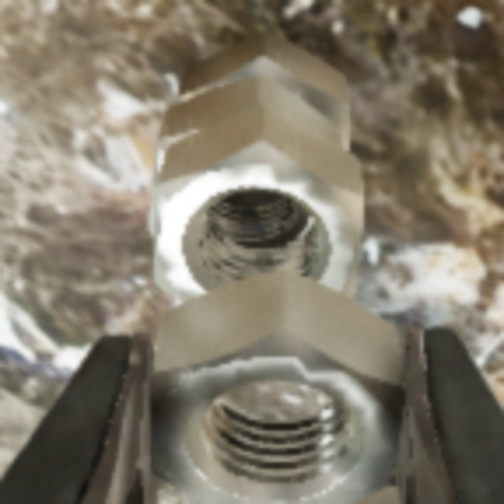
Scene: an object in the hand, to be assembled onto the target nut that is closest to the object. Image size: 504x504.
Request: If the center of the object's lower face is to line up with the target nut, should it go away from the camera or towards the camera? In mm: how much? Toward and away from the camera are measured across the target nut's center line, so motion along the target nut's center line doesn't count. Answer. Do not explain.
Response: towards, 6 mm
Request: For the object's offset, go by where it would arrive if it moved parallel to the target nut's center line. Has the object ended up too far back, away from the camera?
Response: Yes
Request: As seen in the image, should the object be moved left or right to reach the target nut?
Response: Left
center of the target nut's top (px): [256, 249]
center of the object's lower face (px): [275, 364]
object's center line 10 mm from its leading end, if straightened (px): [273, 426]
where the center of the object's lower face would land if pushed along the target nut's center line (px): [278, 291]
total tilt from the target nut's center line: 1°
